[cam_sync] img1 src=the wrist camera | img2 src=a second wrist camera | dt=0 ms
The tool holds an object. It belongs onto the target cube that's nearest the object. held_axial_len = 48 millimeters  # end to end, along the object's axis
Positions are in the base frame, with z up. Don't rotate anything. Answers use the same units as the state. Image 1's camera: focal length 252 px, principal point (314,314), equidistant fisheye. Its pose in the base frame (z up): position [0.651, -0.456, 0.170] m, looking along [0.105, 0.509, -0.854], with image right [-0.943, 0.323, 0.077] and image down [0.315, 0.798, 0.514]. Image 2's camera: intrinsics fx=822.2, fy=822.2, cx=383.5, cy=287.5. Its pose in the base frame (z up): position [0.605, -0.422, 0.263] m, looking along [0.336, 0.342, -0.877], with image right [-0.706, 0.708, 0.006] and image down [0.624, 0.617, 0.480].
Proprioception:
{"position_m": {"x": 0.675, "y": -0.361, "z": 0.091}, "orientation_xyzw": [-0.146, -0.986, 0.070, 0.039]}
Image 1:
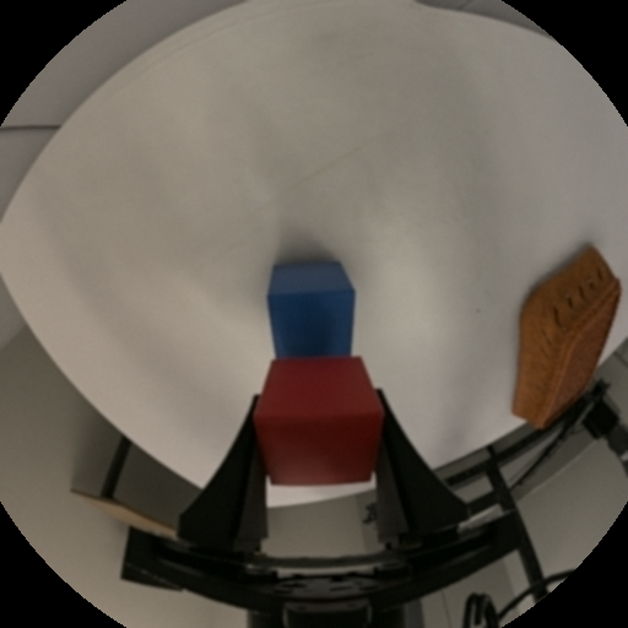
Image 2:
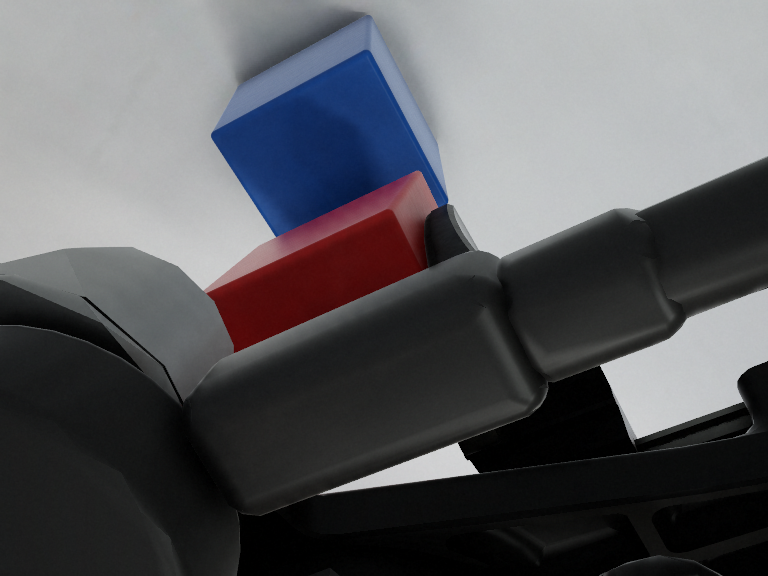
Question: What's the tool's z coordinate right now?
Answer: 0.091
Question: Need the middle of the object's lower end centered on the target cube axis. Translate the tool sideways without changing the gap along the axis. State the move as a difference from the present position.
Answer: {"x": -0.008, "y": -0.025, "z": 0.000}
